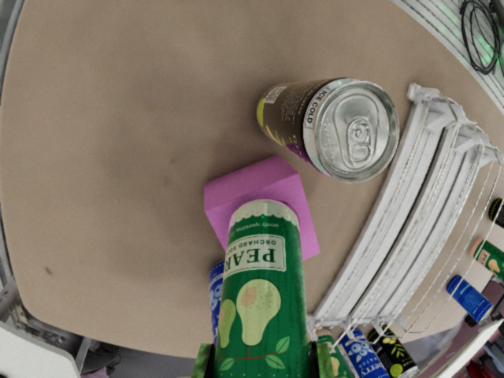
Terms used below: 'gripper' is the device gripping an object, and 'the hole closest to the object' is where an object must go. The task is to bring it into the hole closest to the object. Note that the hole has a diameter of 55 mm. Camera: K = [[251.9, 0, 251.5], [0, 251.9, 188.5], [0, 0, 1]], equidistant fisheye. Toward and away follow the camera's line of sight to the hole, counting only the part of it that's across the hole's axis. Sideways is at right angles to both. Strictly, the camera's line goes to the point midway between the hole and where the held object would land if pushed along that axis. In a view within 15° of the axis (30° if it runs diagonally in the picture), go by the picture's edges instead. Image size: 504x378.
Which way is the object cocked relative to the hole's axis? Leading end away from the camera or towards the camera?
Towards
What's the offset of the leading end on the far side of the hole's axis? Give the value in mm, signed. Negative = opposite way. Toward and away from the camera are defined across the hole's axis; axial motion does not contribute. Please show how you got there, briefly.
Leading end at (264, 219), hole at (269, 229)
Gap along the axis ≈ 12.0 mm
Pushed straight in, it lands at (261, 212)
Its miss has a component of 18.5 px towards the camera
Scale that way ≈ 1.03 px/mm
Offset = 18.5 / 1.03 = 18.0 mm
Final answer: -18.0
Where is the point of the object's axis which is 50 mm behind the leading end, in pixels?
(263, 277)
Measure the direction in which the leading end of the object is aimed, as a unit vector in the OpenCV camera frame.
[0.04, -0.69, 0.72]
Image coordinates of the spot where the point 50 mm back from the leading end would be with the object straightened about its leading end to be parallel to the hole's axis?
(282, 257)
